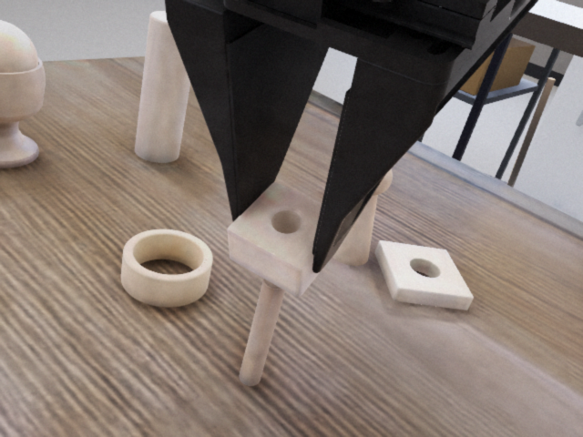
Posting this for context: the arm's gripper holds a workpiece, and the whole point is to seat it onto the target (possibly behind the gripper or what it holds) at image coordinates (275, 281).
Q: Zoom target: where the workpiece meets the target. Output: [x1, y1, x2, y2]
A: [230, 170, 410, 350]
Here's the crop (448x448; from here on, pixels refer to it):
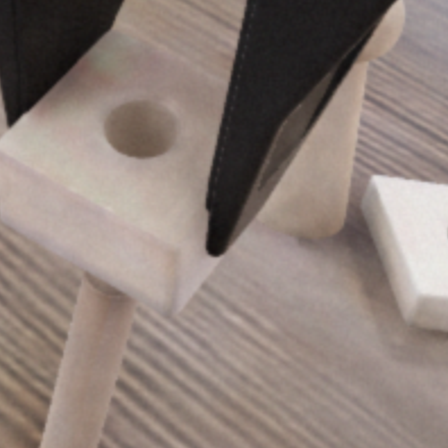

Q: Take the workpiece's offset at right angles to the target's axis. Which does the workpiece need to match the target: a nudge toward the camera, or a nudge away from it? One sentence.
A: It needs a nudge toward the camera.

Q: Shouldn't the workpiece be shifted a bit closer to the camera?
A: Yes

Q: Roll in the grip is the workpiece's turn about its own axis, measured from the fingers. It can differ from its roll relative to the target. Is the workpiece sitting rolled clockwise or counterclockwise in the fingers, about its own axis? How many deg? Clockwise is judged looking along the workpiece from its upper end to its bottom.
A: 0 degrees

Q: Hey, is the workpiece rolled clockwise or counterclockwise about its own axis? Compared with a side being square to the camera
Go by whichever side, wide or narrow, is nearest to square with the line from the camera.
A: clockwise

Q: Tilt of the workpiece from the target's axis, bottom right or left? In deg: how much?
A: right, 9 degrees

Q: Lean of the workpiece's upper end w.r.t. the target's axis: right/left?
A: left

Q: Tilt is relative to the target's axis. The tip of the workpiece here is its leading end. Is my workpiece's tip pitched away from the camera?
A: Yes.

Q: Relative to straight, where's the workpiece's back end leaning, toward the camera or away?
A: It's leaning toward the camera.

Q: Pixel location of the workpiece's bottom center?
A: (138, 202)

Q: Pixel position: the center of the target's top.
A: (114, 277)

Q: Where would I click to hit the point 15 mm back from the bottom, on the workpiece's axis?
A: (140, 131)

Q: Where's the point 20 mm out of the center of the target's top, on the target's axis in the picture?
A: (144, 162)

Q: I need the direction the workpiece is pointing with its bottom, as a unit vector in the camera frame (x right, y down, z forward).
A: [-0.02, 0.67, 0.74]

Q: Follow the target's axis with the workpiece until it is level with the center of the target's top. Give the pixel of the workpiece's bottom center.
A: (122, 265)

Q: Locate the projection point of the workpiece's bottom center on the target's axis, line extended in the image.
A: (130, 213)

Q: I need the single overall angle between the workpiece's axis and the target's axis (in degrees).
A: 20 degrees
